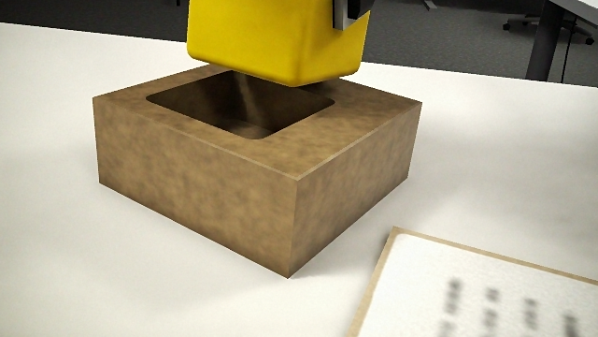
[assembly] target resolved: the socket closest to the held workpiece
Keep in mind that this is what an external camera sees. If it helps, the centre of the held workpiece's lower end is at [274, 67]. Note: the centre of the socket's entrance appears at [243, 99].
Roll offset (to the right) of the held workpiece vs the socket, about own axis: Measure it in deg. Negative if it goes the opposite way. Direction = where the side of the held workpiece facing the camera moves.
+1
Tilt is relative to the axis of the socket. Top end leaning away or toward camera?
away
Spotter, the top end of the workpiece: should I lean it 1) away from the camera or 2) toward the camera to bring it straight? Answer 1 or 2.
2
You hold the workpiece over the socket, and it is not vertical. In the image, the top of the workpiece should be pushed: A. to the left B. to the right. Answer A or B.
A
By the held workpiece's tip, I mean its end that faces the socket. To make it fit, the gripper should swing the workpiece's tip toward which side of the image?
Right
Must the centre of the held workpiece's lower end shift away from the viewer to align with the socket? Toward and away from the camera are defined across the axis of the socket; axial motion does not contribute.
No
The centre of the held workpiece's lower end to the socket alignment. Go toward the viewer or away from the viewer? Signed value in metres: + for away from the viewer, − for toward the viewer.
-0.024
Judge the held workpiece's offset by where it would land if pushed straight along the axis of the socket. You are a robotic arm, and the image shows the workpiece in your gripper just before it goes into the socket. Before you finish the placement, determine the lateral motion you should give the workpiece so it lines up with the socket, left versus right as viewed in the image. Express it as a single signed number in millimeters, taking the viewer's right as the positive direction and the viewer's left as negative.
-15 mm
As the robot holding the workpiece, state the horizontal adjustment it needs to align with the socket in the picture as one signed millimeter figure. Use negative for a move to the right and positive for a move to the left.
+15 mm
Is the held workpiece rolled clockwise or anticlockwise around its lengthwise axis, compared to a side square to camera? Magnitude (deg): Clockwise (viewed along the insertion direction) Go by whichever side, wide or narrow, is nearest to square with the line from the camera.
Clockwise, 33°
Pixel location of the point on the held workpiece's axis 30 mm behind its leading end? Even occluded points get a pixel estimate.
[282, 9]
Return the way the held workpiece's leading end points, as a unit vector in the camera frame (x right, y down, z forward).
[-0.14, 0.92, 0.36]
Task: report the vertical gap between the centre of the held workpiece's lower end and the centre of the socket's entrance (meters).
0.010 m
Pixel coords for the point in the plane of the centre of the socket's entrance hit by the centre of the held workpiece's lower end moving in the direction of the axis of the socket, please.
[273, 86]
